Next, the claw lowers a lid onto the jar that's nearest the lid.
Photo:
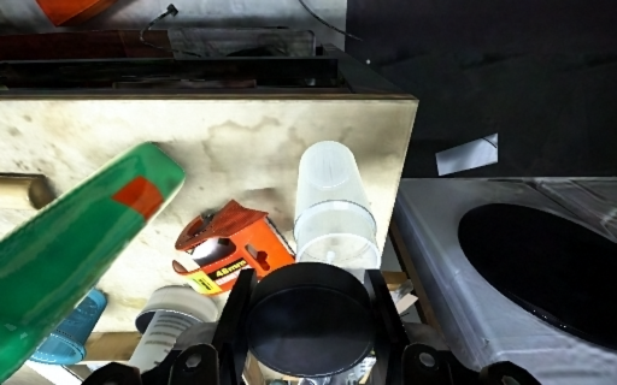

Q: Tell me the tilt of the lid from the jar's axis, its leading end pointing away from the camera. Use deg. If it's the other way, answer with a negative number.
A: 11
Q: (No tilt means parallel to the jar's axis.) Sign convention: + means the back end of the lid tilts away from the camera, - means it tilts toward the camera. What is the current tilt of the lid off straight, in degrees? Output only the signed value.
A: -11
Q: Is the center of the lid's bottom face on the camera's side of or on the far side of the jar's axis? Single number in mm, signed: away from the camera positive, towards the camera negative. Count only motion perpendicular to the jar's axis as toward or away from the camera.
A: 4
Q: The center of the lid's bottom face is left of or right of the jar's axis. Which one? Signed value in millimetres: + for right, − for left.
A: -14
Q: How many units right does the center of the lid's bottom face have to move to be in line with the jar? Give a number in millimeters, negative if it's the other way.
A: 14
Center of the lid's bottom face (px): (310, 310)
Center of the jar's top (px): (338, 264)
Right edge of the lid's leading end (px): (371, 308)
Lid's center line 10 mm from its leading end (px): (309, 332)
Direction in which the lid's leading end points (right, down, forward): [0.01, -0.38, 0.92]
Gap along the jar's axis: 21 mm
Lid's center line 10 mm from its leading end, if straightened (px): (309, 335)
